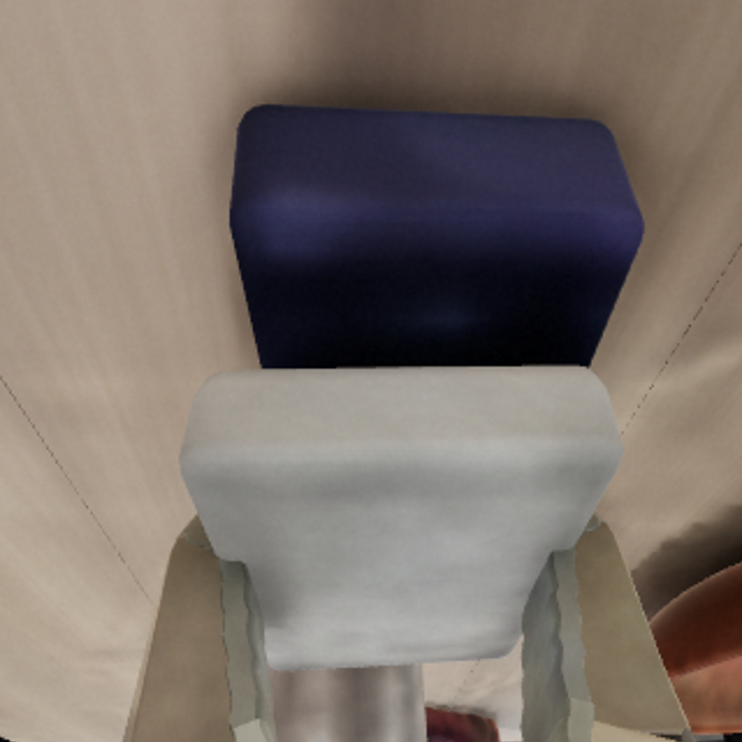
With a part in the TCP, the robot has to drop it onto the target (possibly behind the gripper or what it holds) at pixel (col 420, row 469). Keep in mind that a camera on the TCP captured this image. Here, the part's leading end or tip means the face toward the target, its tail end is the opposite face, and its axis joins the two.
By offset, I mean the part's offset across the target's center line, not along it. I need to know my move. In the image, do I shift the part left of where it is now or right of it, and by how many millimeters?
Right of it, 5.6 mm
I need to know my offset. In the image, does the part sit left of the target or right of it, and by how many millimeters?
Left of it, 5.6 mm
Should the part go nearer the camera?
No
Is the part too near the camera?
Yes
